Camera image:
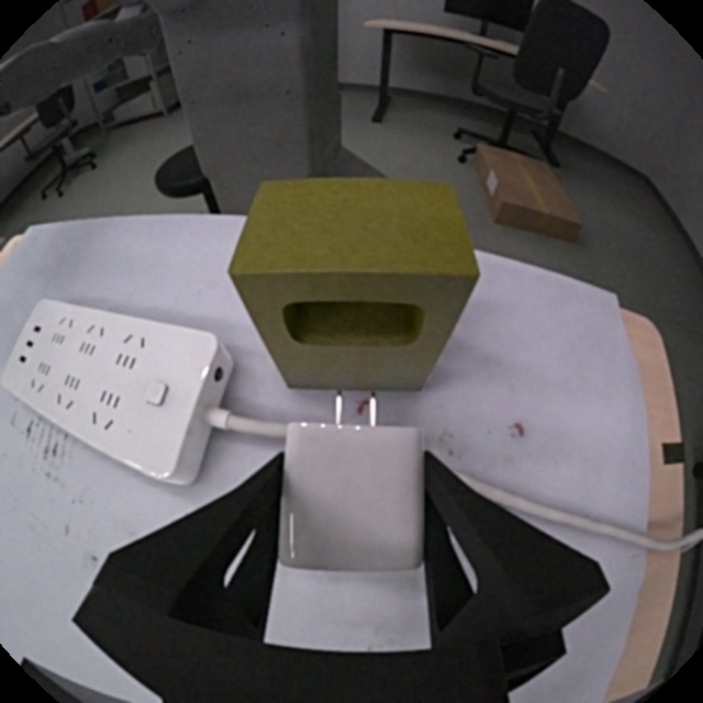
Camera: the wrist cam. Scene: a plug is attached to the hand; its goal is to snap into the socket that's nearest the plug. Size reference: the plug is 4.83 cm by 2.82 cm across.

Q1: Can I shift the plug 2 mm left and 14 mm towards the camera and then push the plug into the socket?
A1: No. Roll the plug 4 degrees counterclockwise, as seen from its back end. Then make that move, and push it straight in.
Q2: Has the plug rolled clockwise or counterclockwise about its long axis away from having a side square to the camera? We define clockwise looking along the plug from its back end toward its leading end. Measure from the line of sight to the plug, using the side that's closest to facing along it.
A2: Clockwise
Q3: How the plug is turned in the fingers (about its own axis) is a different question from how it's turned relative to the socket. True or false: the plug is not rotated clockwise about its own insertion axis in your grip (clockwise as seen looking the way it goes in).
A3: False
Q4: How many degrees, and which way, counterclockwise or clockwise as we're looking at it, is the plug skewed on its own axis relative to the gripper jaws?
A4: 4 degrees clockwise
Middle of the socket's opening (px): (353, 326)
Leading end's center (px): (356, 392)
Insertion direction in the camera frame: [0.03, -0.89, 0.46]
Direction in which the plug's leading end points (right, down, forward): [0.03, -0.90, 0.44]
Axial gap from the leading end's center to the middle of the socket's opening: 21 mm
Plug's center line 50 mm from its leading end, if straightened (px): (352, 525)
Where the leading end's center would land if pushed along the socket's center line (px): (357, 344)
